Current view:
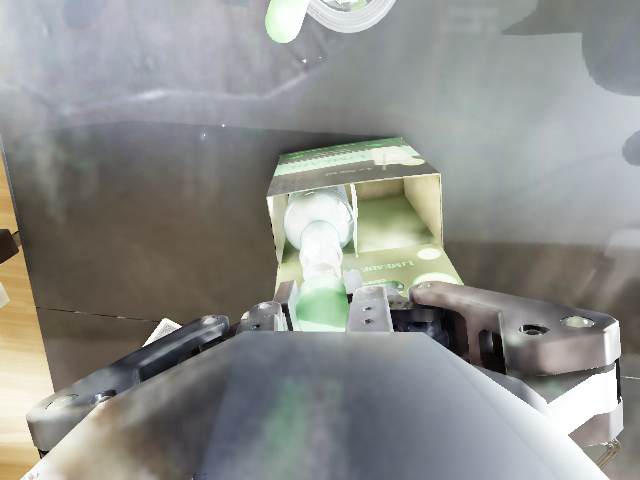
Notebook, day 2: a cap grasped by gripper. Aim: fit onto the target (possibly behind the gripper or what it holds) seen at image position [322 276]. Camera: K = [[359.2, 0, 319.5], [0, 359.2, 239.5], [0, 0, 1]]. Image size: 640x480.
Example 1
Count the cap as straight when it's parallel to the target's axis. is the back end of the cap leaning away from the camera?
no
